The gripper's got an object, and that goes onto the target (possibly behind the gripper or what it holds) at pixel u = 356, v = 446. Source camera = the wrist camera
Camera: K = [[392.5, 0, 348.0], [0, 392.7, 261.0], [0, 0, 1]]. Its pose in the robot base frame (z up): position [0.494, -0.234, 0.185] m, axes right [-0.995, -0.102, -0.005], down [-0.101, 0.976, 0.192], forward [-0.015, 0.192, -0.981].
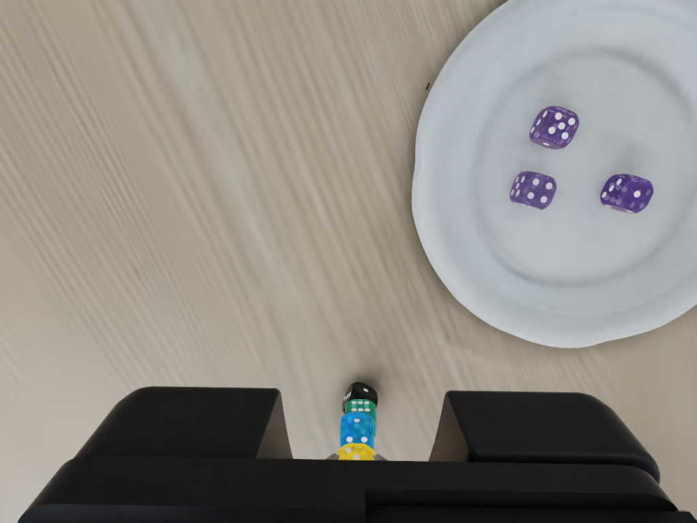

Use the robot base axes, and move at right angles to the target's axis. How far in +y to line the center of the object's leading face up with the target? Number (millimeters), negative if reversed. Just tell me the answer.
1.7

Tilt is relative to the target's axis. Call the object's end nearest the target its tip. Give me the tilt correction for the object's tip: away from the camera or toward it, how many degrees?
Away from the camera, 13°

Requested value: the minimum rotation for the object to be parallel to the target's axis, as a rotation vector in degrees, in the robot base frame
[13, 1, 0]

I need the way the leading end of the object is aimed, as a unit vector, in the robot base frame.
[0.01, -0.22, -0.98]

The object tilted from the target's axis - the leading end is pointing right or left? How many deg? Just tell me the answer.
right, 1°

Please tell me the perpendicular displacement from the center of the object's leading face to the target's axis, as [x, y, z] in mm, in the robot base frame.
[-0.7, 1.7, 0.0]

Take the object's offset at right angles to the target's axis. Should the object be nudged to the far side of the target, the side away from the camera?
Yes

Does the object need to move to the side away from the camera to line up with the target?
Yes
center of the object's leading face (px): (355,454)
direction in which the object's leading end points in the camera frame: [0.02, -0.40, 0.91]
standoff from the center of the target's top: 7.4 mm
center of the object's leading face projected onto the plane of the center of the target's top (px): (355,442)
